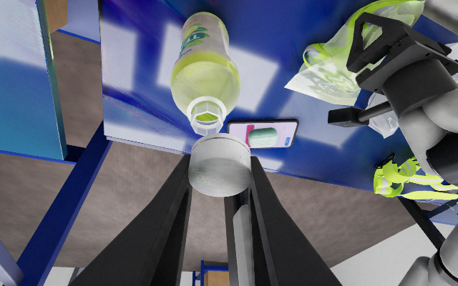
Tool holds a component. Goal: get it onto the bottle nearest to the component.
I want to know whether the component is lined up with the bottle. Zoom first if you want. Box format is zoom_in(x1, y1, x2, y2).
zoom_in(120, 0, 340, 220)
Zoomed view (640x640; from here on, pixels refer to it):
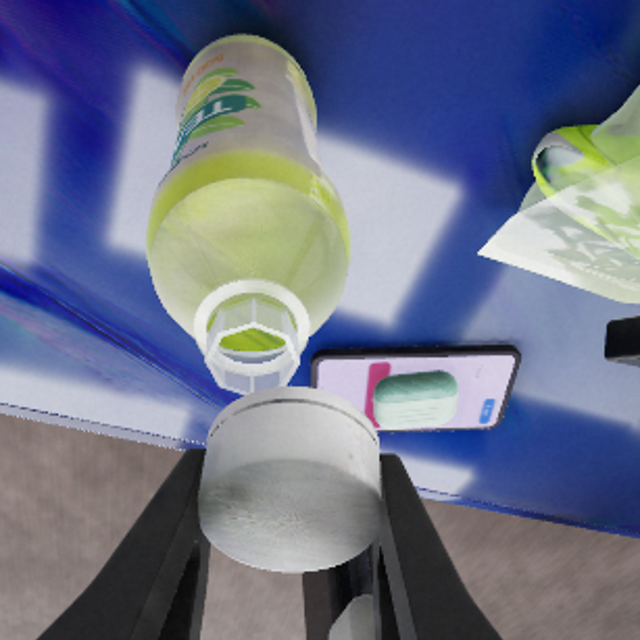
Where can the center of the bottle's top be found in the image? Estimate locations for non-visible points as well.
(252, 361)
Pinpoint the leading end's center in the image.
(293, 451)
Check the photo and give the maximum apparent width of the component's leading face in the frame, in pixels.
172 px
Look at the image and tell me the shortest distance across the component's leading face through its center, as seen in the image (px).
119 px
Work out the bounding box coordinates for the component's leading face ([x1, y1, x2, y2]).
[207, 386, 379, 505]
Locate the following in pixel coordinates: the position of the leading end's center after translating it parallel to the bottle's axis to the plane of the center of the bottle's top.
(283, 299)
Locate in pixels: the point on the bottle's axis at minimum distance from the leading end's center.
(252, 518)
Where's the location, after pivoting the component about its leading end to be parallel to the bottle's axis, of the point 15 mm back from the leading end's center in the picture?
(297, 518)
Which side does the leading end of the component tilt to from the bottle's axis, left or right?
right
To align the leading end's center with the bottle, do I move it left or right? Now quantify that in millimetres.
left, 8.1 mm
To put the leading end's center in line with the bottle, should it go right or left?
left
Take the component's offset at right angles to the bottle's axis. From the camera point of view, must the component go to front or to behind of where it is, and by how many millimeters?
To behind, 18.8 mm
